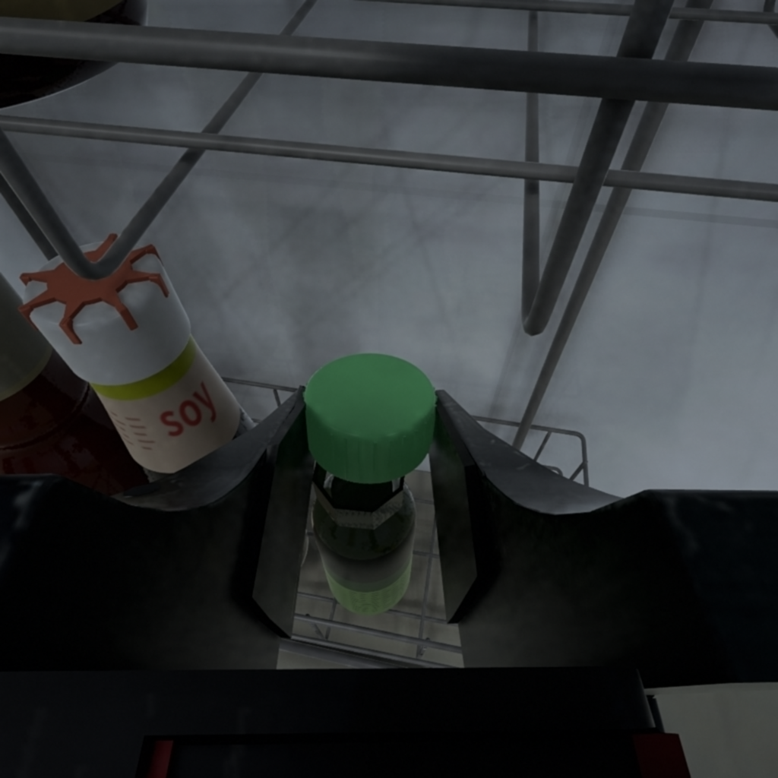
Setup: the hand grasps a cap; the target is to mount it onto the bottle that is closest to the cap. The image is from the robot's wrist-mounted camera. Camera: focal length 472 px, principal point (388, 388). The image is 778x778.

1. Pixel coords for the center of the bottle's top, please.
(360, 467)
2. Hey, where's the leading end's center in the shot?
(369, 435)
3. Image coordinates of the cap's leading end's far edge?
(364, 394)
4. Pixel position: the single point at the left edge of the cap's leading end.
(306, 438)
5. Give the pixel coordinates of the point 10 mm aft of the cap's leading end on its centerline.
(370, 410)
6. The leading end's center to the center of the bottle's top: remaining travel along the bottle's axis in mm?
16 mm
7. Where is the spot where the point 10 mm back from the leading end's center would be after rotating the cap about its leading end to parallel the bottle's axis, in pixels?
(368, 416)
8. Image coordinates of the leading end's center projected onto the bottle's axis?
(358, 441)
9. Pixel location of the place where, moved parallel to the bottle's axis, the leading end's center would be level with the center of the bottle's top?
(371, 461)
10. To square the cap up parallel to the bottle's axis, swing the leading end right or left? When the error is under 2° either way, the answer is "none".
Right
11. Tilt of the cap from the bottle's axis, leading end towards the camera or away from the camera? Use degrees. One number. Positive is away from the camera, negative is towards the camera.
-13
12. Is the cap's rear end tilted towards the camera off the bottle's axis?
No
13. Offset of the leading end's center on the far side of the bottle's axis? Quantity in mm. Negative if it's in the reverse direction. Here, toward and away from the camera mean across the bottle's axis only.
2
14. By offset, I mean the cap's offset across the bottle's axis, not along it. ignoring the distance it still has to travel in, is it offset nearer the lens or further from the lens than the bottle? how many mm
further from the lens, 2 mm
